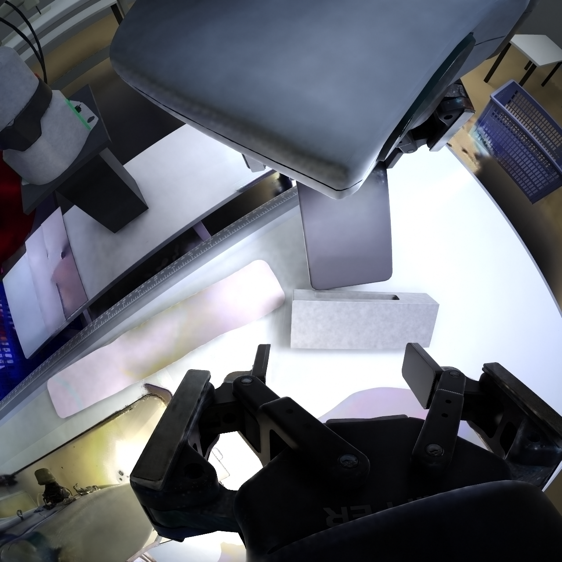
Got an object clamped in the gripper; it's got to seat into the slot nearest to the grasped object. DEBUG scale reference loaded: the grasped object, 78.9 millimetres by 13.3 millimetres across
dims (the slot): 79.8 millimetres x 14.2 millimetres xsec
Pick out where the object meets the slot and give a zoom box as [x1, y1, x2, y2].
[270, 170, 430, 330]
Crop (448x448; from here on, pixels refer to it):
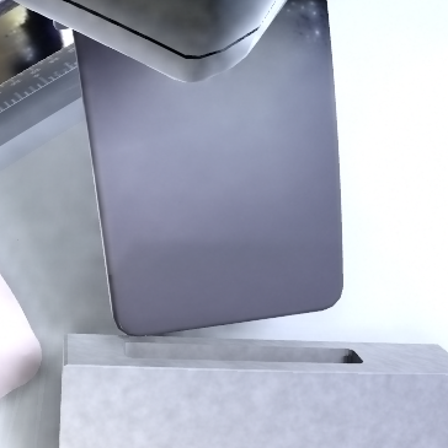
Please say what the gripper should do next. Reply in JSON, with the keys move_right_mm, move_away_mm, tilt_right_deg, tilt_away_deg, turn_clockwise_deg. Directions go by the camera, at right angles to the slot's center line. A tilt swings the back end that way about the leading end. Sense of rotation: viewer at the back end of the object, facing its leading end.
{"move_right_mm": 6.4, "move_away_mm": -13.6, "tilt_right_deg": 9, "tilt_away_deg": 7, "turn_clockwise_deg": 1}
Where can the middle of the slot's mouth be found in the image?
[245, 353]
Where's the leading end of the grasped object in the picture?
[229, 318]
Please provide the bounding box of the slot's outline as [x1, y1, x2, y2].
[121, 342, 365, 363]
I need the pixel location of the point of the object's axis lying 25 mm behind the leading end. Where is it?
[224, 248]
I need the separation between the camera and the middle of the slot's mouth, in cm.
26.5 cm
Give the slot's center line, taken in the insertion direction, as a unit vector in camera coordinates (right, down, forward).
[-0.02, 0.95, 0.31]
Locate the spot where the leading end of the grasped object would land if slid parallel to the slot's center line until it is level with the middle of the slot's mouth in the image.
[227, 337]
